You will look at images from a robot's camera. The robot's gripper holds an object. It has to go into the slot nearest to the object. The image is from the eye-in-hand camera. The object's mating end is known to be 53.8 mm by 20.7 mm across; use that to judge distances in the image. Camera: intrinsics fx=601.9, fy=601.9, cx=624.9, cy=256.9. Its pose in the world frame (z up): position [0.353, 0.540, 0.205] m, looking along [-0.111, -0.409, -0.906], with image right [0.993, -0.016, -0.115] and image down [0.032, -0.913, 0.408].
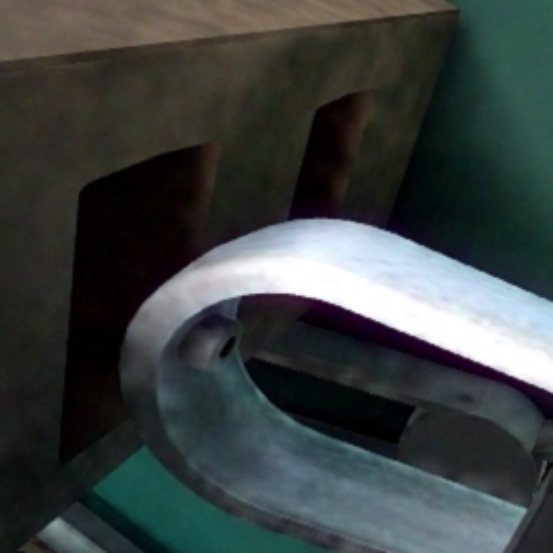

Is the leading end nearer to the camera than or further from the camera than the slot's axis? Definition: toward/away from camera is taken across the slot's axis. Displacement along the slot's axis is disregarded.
Nearer

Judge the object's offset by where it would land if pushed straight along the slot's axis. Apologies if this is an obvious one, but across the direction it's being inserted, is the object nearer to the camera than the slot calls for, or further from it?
nearer

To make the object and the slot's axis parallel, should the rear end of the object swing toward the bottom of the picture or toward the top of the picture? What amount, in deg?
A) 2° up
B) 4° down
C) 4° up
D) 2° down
B

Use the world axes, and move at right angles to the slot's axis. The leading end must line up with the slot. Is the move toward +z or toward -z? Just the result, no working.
-z

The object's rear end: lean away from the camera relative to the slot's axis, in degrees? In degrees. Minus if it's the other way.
4

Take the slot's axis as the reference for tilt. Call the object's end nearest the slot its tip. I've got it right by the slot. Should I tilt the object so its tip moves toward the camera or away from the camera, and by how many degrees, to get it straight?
Tip away from the camera, 4°

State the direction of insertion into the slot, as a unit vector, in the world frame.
[-0.89, 0.47, 0.00]

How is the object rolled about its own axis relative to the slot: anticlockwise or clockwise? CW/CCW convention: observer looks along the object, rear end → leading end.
Clockwise

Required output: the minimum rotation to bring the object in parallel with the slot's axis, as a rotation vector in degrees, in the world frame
[-3, -5, 0]

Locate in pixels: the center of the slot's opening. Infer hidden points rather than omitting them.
(139, 304)

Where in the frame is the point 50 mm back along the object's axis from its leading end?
(447, 425)

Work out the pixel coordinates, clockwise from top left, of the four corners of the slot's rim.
(79, 179), (223, 133), (176, 382), (57, 473)

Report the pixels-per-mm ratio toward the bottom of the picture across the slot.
6.7

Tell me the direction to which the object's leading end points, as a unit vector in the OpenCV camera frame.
[-0.89, -0.41, -0.18]

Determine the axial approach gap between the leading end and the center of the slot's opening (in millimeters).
4 mm

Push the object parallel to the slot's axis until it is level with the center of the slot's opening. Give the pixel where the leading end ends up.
(133, 302)

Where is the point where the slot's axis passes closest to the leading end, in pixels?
(164, 316)
